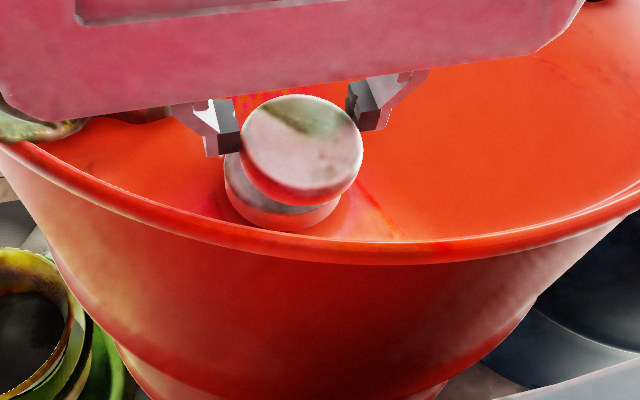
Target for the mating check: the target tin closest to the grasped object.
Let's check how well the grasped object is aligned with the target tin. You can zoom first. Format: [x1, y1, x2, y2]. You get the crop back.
[170, 60, 430, 320]
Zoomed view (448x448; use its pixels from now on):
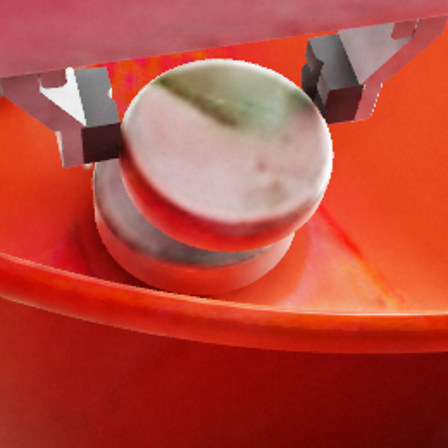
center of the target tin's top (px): [199, 179]
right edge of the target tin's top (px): [304, 188]
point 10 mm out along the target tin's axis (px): [200, 156]
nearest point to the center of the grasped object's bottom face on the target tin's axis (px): [201, 153]
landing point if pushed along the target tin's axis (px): [221, 186]
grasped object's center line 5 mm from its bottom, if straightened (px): [225, 148]

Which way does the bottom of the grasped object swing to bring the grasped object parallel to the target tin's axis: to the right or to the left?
right

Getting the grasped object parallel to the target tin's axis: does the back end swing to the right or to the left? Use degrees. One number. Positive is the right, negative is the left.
-1.6

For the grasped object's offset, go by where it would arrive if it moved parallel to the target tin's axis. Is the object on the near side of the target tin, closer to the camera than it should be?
Yes

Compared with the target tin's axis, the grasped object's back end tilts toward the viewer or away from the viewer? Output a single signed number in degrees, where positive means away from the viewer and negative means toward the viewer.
-3.9

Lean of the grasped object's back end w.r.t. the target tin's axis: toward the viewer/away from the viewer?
toward
